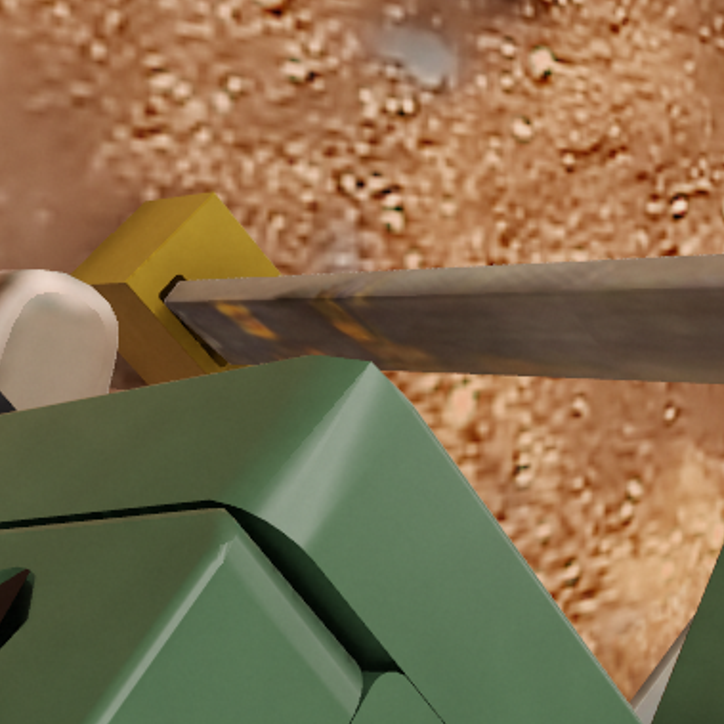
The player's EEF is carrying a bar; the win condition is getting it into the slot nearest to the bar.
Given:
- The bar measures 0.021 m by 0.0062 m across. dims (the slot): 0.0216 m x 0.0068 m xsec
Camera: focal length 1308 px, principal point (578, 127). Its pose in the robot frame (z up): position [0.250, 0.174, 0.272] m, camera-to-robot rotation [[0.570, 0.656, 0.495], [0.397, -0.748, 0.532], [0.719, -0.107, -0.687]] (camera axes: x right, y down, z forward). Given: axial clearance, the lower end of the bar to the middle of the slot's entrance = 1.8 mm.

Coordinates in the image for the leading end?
(207, 323)
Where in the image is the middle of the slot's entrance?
(200, 321)
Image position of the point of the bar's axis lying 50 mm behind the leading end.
(348, 322)
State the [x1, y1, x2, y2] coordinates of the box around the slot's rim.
[156, 271, 242, 369]
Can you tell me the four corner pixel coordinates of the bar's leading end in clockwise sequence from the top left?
(181, 278), (250, 342), (233, 366), (162, 302)
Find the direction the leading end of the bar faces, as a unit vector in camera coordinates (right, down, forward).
[-0.70, 0.11, 0.70]
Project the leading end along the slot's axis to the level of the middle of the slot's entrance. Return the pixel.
(203, 323)
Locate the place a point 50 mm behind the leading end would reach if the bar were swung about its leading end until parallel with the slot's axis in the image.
(353, 321)
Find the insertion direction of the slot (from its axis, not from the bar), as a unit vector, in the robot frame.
[0.00, 0.00, -1.00]
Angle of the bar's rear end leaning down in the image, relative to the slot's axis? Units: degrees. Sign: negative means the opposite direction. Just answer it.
0
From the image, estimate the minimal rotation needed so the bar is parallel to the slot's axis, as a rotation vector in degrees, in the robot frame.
[-1, 1, 0]
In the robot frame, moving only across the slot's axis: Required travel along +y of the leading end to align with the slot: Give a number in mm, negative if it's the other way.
0
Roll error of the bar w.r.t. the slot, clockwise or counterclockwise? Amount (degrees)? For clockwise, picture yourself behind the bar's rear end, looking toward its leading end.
Counterclockwise, 6 degrees
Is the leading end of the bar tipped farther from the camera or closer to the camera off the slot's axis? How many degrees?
Farther, 1 degree
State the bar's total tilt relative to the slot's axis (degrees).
1 degree
